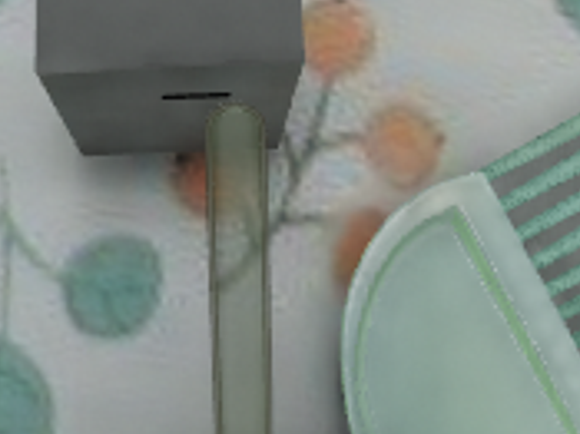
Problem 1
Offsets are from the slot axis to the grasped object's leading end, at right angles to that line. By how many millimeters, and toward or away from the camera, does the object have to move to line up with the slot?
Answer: 4 mm toward the camera.
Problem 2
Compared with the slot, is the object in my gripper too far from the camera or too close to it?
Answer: It's too far from the camera.
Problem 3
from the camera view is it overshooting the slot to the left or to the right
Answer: to the right
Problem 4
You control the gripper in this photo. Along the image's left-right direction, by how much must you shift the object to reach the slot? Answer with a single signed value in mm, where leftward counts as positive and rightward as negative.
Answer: +7 mm
